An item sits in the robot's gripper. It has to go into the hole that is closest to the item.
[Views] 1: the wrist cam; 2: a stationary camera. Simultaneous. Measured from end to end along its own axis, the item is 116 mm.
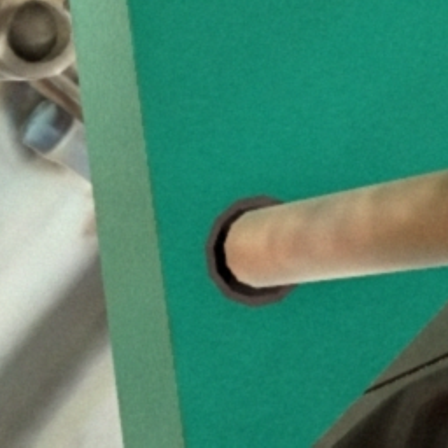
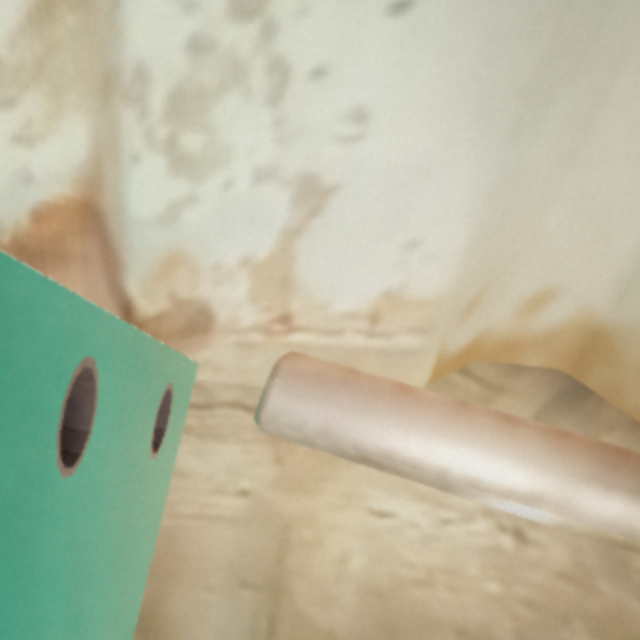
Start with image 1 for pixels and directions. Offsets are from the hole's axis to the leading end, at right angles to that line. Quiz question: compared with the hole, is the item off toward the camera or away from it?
Toward it
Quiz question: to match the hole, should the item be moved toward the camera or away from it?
Away from it
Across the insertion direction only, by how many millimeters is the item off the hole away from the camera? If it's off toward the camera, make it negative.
-8.0 mm
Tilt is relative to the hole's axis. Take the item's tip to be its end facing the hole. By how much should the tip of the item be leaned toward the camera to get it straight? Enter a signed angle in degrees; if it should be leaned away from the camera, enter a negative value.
-7°
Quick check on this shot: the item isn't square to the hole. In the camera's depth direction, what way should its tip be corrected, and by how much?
Away from the camera, 7°
